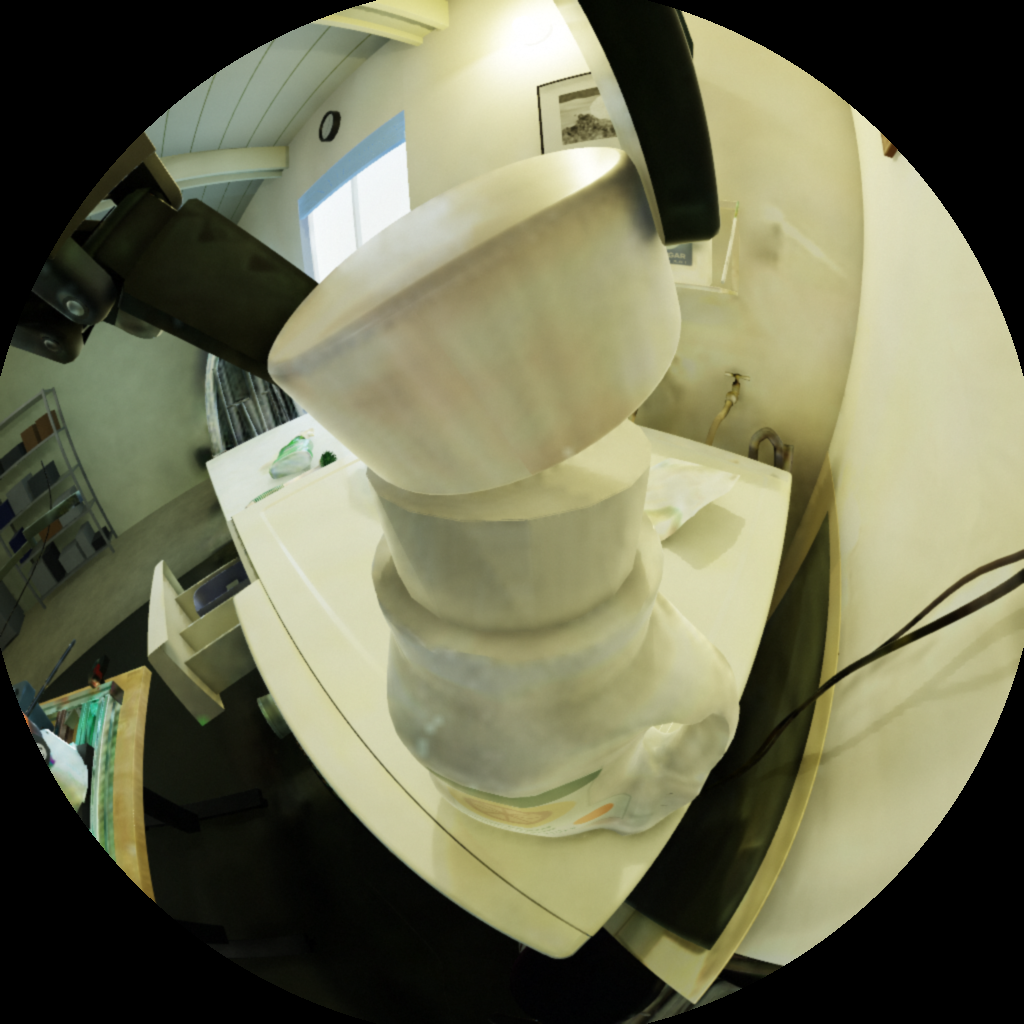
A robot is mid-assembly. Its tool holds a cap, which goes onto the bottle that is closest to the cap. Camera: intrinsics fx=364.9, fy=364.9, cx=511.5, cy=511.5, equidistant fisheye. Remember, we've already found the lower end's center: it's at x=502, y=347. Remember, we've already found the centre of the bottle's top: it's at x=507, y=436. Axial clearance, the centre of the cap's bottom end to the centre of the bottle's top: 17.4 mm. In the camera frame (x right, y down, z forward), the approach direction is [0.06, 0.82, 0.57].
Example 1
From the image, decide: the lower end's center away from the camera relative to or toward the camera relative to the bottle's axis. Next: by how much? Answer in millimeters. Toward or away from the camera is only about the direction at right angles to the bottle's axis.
0.3 mm away

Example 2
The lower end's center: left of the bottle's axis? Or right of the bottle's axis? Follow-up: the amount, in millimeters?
0.4 mm right

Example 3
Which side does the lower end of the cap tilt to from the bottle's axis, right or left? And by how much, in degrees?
22° right

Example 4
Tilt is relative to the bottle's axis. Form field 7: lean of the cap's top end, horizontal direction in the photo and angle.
Left, 22°

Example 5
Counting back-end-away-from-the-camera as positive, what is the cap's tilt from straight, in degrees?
-25 degrees

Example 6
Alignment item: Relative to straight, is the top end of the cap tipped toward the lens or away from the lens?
The top end is tipped 25° toward the lens.
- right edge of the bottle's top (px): x=644, y=429
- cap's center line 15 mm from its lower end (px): x=461, y=280
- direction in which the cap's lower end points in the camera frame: [0.41, 0.45, 0.79]
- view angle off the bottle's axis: 67°
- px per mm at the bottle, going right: 5.1
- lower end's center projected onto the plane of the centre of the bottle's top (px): x=509, y=436
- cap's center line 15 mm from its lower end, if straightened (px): x=496, y=265
